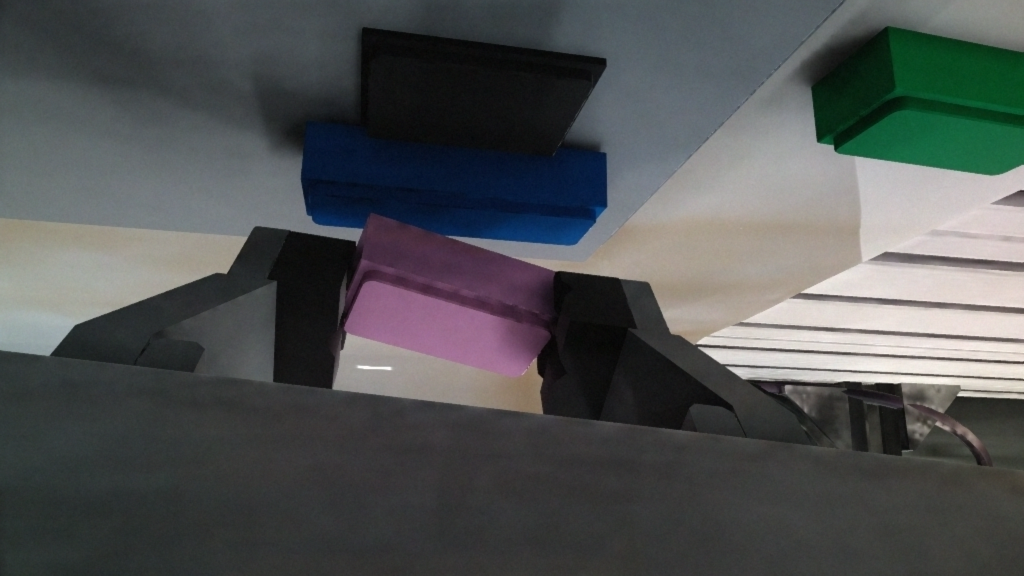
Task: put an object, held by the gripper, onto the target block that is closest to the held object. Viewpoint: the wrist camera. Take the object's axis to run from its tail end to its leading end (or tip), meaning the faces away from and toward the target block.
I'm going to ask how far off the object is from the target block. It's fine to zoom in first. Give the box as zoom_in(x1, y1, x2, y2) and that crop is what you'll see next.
zoom_in(250, 46, 780, 576)
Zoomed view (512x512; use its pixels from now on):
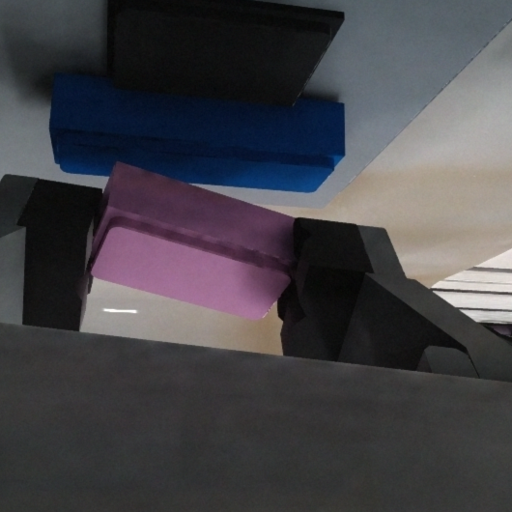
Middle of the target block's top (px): [196, 170]
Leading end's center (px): [196, 222]
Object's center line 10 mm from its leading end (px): [192, 269]
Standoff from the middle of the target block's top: 9.2 mm
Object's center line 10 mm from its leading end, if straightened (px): [193, 281]
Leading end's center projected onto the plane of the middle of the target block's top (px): [198, 170]
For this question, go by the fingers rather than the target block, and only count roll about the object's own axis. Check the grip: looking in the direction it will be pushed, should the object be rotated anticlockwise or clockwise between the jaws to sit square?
It should be rotated anticlockwise between the jaws.
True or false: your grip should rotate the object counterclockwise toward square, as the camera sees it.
True
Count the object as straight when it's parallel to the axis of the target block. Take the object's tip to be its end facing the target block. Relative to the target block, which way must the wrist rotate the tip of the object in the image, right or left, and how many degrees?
Left, 2 degrees
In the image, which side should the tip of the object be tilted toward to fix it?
Left
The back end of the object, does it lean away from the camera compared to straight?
No
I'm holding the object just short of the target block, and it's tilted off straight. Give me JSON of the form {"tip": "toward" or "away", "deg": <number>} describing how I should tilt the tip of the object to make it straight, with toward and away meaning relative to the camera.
{"tip": "toward", "deg": 26}
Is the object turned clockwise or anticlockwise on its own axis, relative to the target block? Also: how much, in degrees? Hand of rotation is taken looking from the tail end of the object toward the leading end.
12° clockwise
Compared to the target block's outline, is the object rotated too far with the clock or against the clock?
with
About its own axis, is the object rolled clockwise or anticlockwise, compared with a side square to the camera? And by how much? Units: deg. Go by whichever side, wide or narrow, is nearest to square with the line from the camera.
17° clockwise
